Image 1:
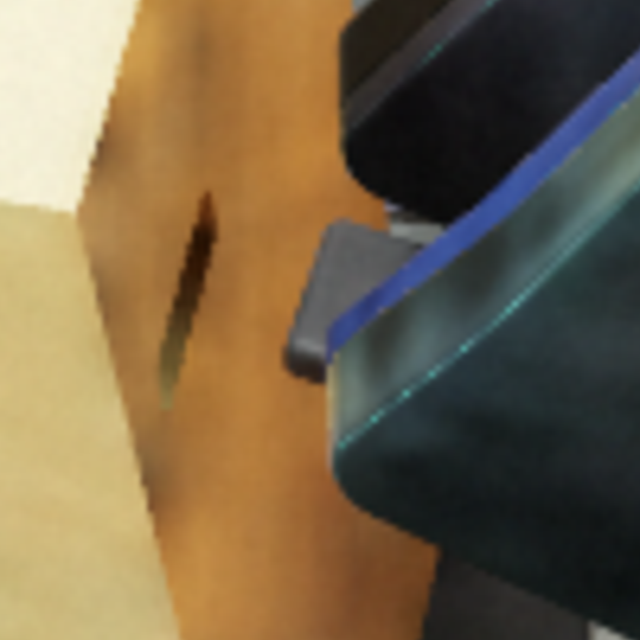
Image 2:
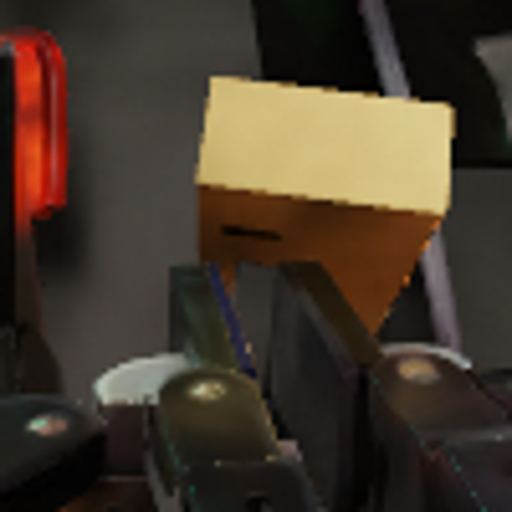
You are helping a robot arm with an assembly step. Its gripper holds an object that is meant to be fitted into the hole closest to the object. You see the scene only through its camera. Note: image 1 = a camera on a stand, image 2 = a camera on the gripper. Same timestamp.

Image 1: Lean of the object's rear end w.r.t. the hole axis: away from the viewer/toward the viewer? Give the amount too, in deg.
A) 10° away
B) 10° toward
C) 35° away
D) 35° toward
A
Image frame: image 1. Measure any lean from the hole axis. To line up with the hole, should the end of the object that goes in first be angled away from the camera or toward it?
away
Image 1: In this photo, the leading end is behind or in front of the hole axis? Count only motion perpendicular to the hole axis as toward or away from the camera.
Behind
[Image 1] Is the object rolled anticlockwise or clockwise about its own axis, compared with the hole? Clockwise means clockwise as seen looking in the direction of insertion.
Clockwise
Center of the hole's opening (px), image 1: [187, 298]
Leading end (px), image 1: [302, 291]
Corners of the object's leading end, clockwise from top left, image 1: [328, 205], [319, 239], [276, 378], [284, 344]
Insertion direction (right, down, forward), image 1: [-0.93, -0.08, 0.37]
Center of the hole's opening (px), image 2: [251, 233]
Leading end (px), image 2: [262, 264]
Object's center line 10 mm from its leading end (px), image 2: [250, 327]
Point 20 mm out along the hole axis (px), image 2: [233, 357]
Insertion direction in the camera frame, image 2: [0.19, -0.89, 0.41]
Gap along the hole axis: 4.2 mm
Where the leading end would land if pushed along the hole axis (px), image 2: [265, 238]
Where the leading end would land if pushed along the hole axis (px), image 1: [204, 275]
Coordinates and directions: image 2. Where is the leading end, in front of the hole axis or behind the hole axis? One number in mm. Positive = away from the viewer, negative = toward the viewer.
1.7
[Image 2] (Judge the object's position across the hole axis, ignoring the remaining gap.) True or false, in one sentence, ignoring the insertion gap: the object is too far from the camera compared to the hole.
True, it is too far from the camera.
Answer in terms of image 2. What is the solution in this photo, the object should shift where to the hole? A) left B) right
A
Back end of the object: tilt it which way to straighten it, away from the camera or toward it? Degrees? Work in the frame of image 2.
Toward the camera, 13°
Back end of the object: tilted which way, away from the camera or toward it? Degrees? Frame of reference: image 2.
Away from the camera, 13°
